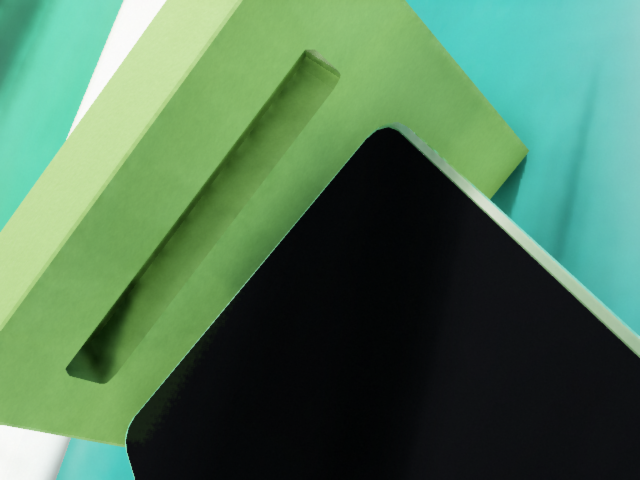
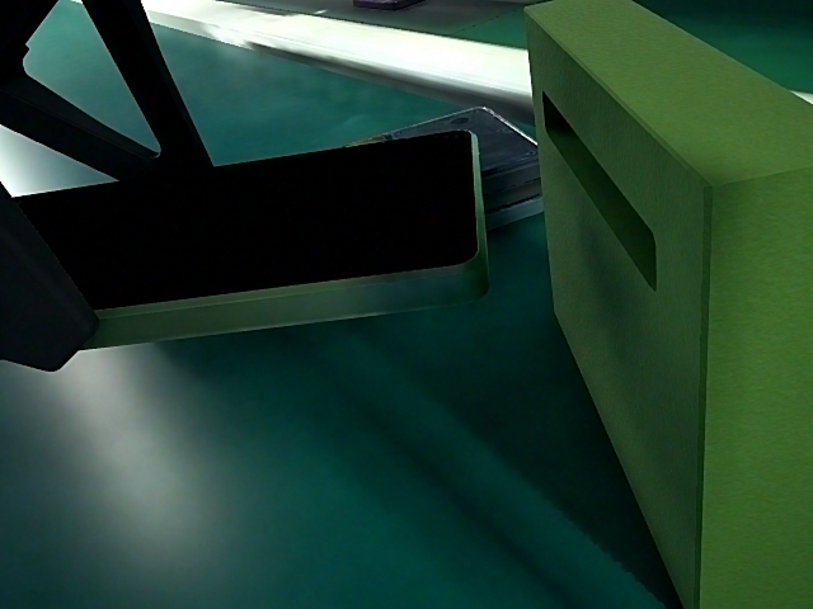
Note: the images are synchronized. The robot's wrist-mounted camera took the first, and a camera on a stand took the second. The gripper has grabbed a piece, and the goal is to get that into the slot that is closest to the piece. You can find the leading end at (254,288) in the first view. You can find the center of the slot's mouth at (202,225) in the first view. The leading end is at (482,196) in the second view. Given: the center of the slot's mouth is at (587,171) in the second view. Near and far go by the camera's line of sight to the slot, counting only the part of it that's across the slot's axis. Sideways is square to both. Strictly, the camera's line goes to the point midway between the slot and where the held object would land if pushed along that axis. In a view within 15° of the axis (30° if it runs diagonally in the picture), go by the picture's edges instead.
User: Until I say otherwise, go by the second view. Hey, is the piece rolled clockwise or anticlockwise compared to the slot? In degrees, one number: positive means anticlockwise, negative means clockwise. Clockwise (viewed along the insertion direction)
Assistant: 4
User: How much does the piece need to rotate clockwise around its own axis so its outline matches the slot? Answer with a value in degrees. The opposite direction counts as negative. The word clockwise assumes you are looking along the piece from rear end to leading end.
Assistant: 4
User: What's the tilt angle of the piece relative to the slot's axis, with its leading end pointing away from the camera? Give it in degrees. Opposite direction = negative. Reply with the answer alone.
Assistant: -6
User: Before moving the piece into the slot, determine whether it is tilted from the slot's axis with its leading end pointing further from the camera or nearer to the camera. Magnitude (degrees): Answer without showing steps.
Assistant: nearer, 6 degrees
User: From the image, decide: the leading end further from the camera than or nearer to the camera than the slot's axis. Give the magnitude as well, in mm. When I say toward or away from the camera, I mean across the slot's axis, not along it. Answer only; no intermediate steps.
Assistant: 0 mm
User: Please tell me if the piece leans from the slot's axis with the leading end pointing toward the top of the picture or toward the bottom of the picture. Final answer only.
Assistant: down
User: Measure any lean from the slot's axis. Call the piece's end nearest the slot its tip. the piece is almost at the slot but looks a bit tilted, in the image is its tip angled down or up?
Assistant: its tip is angled down.
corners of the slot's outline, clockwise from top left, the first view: (309,43), (343,76), (107,385), (61,373)
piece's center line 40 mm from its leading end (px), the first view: (357,464)
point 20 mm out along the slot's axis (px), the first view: (244,278)
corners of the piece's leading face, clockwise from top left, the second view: (476,128), (479,156), (492,297), (487,258)
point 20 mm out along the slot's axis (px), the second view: (495,190)
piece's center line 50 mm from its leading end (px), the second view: (260,228)
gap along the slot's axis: 23 mm
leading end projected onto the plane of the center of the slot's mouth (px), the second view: (587,174)
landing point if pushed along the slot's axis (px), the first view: (204,227)
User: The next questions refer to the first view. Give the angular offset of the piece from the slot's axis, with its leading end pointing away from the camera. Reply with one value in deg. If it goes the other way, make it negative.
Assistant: -1
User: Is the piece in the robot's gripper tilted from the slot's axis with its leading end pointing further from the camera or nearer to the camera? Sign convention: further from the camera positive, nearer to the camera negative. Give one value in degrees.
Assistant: -1
